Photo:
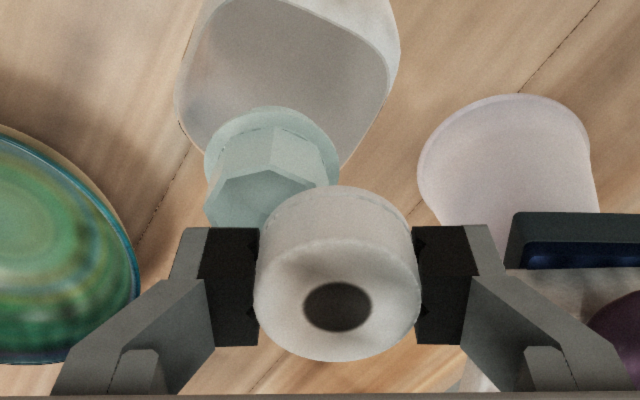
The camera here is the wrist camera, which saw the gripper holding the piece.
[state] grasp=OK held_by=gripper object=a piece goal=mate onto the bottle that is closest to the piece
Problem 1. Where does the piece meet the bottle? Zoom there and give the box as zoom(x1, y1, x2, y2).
zoom(130, 20, 510, 400)
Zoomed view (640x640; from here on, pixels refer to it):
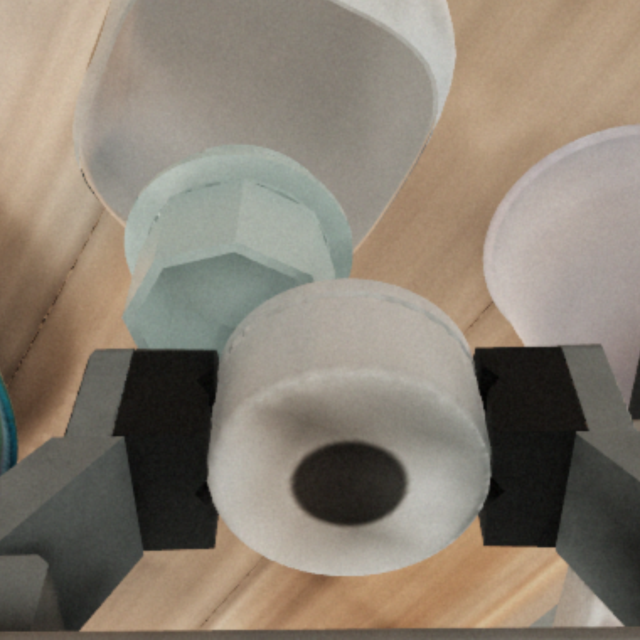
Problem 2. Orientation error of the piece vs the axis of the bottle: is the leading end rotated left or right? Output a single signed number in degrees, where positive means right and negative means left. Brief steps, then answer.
Leading end at x=346, y=383
10 mm back along its center line: x=348, y=438
If it were straight, that would be at x=346, y=443
The difference has a component of 1.0 px right
At about 8.67 px/mm, that's 1.0 / 8.67 = 0.1 mm
Its back end leans asin(0.1 / 10) = 1° that way, so its leading end points left
Final answer: -1
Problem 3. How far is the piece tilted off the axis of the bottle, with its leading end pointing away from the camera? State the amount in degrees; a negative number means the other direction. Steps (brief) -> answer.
If it were straight, the piece would be seen about 44° from end-on
It's seen about 39° from end-on
Its back end leans 44 - 39 = 5° closer to the camera, so its leading end points farther from the camera
Final answer: +5
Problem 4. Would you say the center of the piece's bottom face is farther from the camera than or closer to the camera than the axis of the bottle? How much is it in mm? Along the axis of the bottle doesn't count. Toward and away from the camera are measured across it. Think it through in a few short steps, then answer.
Leading end at x=346, y=383, bottle at x=229, y=327
Gap along the axis ≈ 4.4 mm
Pushed straight on, it lands at x=345, y=359
Its miss has a component of 24.9 px farther from the camera
Scale that way ≈ 6.0 px/mm
Offset = 24.9 / 6.0 = 4.1 mm
Final answer: farther, 4.1 mm
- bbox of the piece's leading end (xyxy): [217, 277, 474, 475]
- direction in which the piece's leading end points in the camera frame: [0.00, -0.57, 0.82]
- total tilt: 4°
